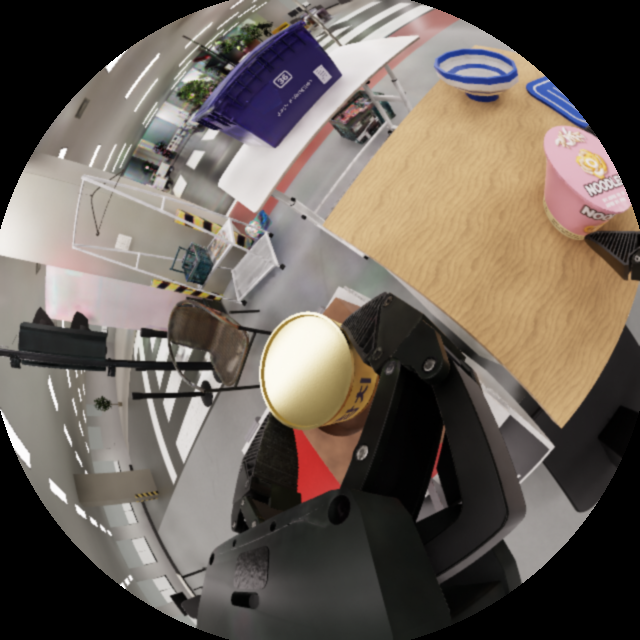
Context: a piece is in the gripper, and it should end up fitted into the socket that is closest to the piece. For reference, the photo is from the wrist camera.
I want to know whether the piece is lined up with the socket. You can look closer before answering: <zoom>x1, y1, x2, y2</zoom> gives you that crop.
<zoom>210, 250, 470, 510</zoom>
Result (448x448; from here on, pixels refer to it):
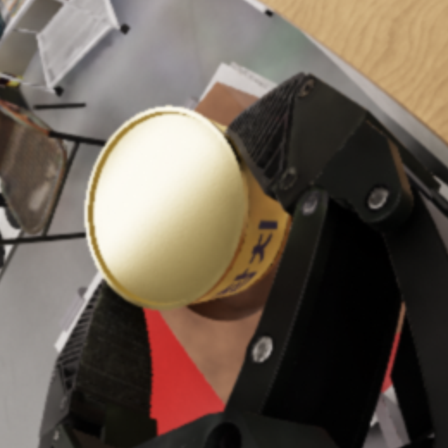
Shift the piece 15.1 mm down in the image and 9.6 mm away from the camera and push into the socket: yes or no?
No. Swing the piece's rear end 7° down in the image, pivoting on its leading end. Then make that move, and push it straight in.
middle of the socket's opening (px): (214, 245)
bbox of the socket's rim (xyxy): [154, 166, 289, 321]
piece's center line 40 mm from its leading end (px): (151, 206)
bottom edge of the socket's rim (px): (229, 321)
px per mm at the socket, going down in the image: 2.1
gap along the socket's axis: 11.7 mm
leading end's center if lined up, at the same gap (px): (200, 249)
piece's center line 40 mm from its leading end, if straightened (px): (150, 220)
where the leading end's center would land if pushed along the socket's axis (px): (225, 211)
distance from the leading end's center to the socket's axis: 17.9 mm
